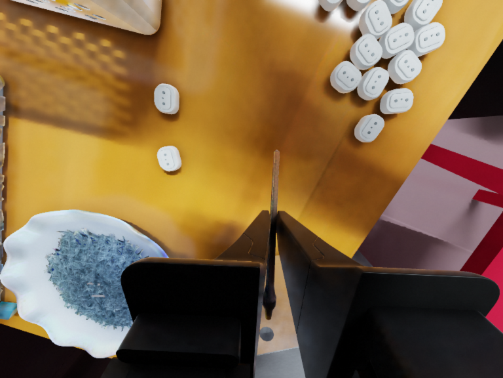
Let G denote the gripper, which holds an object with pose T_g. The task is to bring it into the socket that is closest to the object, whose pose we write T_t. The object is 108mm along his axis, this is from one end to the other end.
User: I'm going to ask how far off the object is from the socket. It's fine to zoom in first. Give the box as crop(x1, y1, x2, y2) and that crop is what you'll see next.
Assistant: crop(210, 260, 310, 360)
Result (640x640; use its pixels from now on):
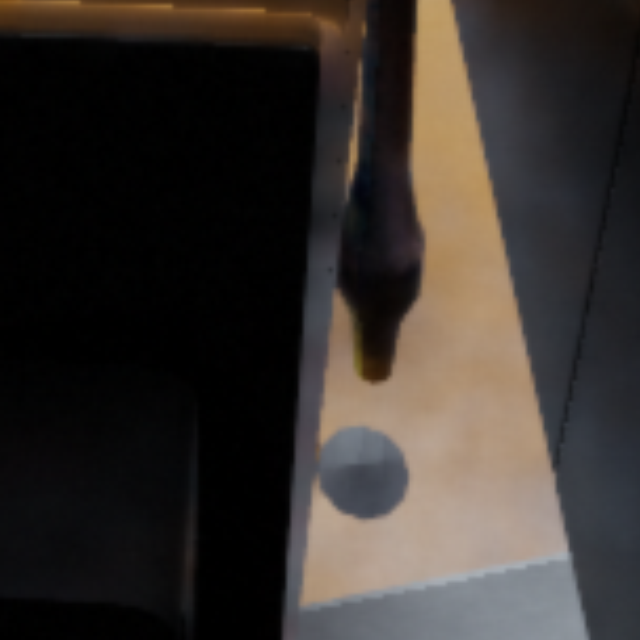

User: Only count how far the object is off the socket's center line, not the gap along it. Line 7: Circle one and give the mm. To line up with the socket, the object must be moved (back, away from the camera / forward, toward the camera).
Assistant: Forward, toward the camera, 2 mm

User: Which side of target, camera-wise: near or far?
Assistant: Far.

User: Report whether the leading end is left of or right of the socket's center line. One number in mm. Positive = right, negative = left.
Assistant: 0

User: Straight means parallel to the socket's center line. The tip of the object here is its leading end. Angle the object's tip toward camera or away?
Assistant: away
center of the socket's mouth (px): (362, 471)
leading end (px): (373, 366)
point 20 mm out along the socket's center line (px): (374, 321)
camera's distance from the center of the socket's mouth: 15.7 cm
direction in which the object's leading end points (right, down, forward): [-0.03, 0.98, 0.20]
